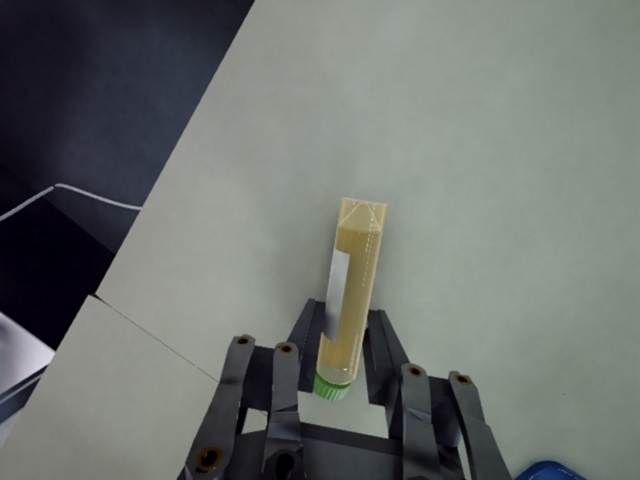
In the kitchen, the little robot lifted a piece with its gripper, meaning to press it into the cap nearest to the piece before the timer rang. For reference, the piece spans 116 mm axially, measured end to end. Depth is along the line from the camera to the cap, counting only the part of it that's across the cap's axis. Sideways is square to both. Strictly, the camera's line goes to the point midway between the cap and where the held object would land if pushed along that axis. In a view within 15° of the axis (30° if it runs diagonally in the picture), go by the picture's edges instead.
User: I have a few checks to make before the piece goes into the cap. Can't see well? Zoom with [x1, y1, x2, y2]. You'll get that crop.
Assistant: [270, 230, 510, 470]
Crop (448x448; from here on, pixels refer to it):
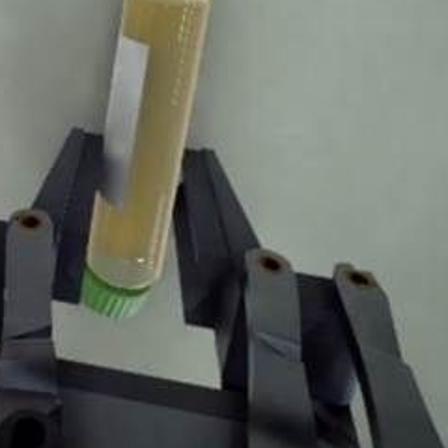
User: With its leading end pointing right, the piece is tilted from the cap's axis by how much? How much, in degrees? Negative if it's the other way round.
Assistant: 13.7
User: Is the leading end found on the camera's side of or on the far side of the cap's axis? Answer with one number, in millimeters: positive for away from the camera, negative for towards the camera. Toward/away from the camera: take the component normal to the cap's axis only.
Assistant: -11
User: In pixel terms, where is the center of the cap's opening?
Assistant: (113, 259)
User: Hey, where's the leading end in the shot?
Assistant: (123, 261)
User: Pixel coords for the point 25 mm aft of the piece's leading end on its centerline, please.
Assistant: (133, 200)
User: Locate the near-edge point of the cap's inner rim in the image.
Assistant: (102, 282)
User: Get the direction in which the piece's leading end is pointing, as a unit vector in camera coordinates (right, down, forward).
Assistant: [-0.13, 0.97, 0.21]
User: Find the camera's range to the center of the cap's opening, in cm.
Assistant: 21.3 cm
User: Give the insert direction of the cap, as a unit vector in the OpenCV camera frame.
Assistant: [-0.36, 0.90, 0.25]
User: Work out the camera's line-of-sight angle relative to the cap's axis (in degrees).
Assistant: 52.3
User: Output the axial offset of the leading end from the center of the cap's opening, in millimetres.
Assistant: 10
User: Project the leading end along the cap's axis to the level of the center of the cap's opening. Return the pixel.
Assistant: (113, 282)
